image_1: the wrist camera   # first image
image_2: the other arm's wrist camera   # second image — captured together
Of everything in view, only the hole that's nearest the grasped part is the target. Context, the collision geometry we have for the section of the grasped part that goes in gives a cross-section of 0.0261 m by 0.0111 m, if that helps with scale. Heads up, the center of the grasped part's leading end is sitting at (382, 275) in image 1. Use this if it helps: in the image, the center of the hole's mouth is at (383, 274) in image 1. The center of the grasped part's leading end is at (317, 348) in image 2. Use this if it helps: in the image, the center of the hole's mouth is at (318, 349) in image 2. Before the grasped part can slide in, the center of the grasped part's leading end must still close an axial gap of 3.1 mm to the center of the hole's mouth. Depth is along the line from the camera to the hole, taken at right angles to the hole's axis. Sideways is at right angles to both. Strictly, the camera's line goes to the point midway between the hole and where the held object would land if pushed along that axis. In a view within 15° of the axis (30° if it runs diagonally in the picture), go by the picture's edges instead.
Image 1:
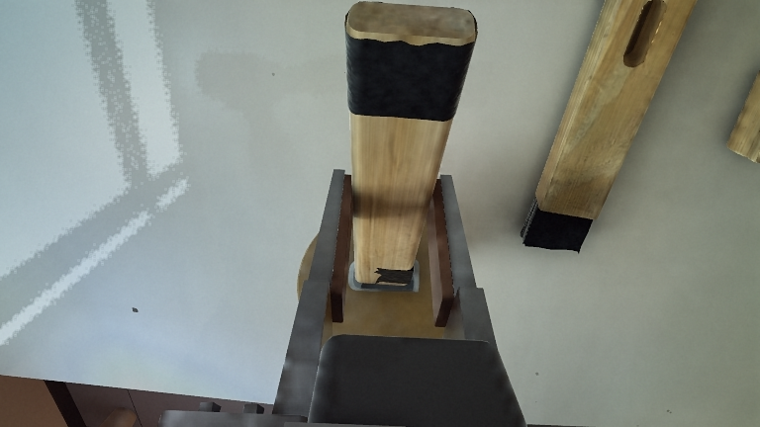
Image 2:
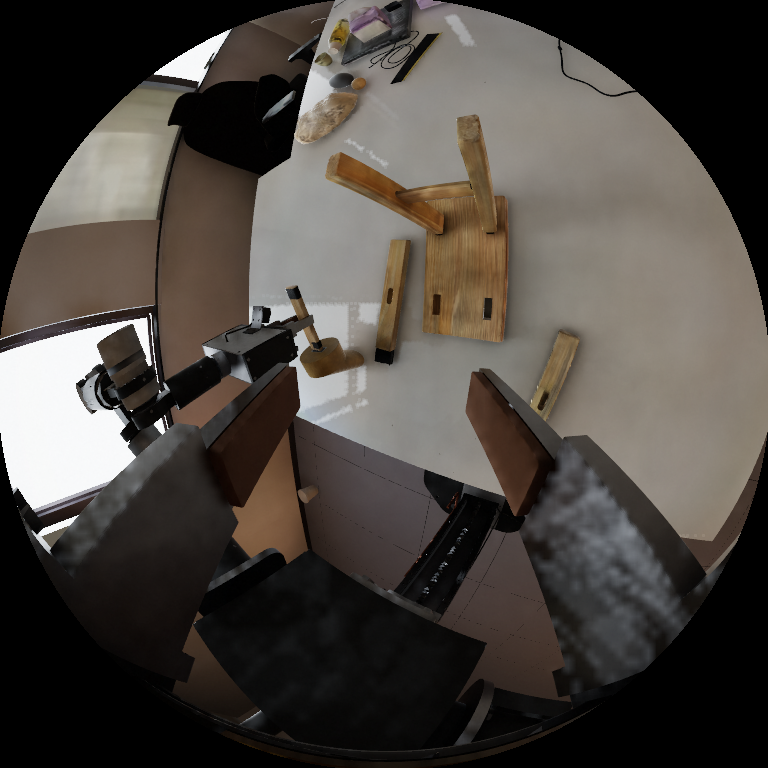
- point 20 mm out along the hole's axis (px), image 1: (379, 256)
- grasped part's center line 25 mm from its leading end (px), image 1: (384, 253)
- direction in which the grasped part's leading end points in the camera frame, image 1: [-0.04, 0.50, 0.87]
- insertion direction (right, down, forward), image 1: [0.10, 0.53, 0.84]
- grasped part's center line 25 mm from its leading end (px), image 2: (312, 338)
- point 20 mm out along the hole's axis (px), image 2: (314, 341)
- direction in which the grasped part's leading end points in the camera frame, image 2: [0.20, 0.70, 0.69]
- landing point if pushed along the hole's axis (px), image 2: (318, 350)
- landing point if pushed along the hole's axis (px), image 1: (382, 277)

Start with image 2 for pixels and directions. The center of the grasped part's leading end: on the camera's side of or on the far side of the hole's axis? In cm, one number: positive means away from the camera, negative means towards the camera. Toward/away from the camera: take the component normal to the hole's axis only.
-0.1

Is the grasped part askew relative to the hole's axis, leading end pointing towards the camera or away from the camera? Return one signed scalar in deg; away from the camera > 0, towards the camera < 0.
8

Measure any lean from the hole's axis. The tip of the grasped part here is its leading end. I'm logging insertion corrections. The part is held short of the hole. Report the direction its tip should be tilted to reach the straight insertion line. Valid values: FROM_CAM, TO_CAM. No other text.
TO_CAM

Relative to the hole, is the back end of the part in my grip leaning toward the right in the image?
Yes
